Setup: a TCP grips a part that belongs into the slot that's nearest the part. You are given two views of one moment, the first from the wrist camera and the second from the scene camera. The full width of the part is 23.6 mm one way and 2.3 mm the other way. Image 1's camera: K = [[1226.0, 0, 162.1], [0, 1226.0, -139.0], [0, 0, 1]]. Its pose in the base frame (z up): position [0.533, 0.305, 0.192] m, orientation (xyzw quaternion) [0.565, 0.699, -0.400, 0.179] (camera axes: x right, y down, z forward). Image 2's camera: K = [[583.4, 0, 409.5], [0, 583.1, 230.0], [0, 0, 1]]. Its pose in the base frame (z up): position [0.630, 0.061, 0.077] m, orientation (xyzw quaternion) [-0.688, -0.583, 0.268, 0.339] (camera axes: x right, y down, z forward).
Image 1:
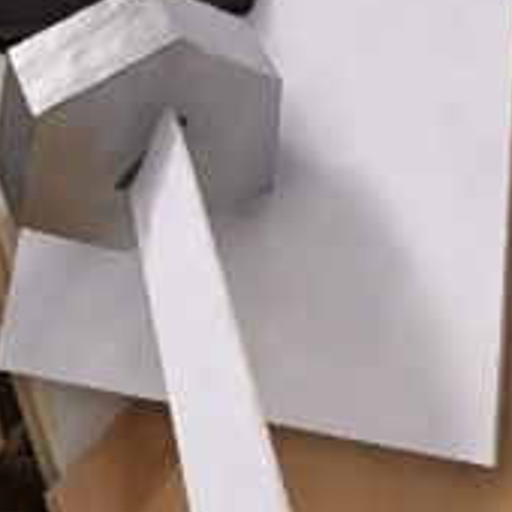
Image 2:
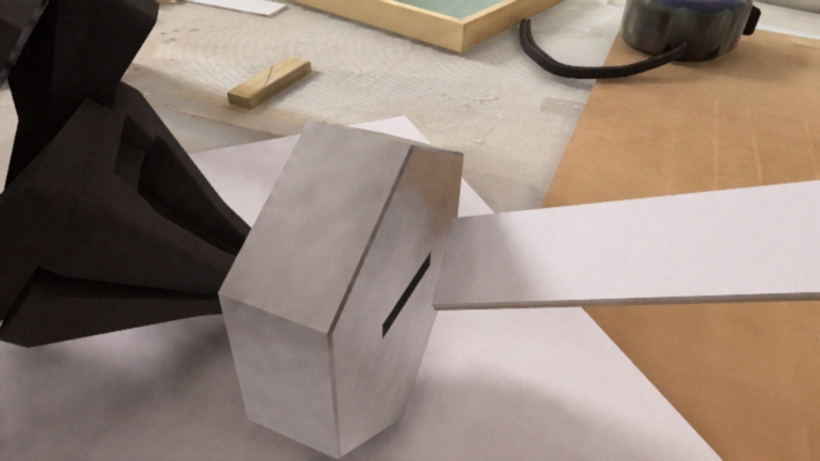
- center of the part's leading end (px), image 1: (152,151)
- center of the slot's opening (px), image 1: (150,154)
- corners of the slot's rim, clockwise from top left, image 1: (177,115), (190,119), (124,191), (112,187)
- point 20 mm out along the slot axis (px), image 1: (182,217)
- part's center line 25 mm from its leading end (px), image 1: (167,213)
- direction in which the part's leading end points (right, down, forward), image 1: [-0.14, -0.32, 0.94]
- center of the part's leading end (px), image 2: (444,261)
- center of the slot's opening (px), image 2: (408,292)
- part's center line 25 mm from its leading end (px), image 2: (561,254)
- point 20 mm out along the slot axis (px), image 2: (495,321)
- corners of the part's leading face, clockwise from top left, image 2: (453,217), (456,224), (435,310), (431,304)
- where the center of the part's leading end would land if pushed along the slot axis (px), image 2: (418,253)
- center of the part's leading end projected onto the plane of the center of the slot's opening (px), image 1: (143,132)
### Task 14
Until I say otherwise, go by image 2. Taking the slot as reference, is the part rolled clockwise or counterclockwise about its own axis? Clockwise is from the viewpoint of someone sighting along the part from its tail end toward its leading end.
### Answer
counterclockwise
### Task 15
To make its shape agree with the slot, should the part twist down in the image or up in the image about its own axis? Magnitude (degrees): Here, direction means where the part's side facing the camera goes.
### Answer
15 deg up
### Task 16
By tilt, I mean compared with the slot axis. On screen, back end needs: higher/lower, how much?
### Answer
Lower, 19°
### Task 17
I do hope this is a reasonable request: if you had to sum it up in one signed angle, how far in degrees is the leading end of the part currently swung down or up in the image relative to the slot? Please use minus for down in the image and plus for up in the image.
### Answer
-19°
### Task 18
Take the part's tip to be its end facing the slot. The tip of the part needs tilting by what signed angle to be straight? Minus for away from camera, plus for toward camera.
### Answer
+12°
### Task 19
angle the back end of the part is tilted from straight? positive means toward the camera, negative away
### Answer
+12°
